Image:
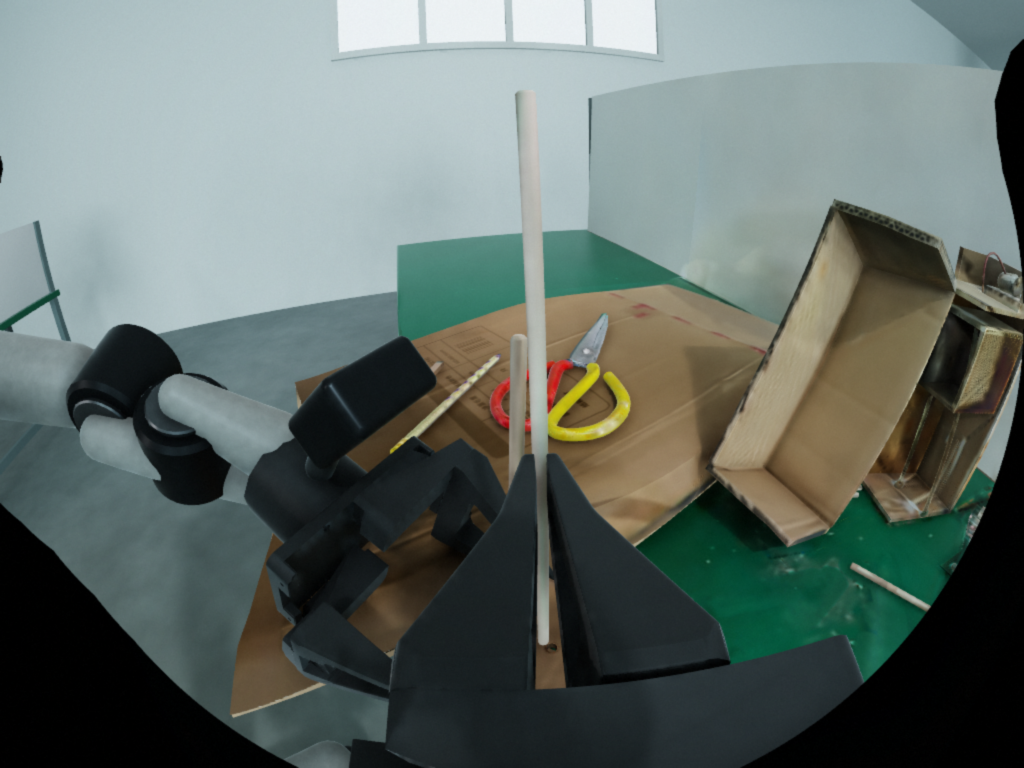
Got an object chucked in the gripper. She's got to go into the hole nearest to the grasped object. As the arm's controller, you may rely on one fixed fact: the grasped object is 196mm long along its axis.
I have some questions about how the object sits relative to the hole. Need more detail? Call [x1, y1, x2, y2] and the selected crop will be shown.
[490, 580, 590, 680]
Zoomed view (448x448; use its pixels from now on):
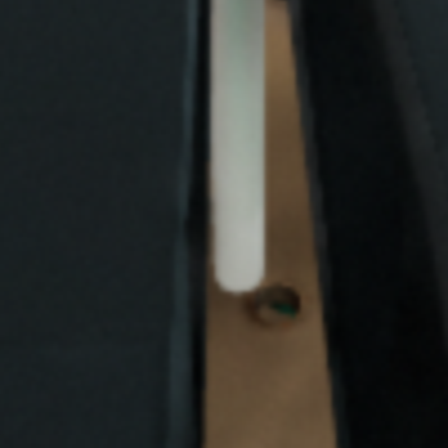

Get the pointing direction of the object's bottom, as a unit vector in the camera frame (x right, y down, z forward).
[0.05, 0.88, 0.48]

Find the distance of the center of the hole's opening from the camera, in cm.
21.1 cm

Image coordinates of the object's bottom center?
(239, 275)

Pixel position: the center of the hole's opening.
(277, 303)

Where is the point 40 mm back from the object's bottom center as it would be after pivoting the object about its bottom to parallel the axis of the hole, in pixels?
(245, 41)

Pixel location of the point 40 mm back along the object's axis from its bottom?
(236, 40)

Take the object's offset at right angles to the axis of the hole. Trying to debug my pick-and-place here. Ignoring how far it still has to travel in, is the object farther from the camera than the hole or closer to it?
Farther

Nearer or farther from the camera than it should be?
farther

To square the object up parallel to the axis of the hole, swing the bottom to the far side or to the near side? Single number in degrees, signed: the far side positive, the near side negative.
0

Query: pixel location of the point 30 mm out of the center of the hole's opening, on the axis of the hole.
(287, 141)
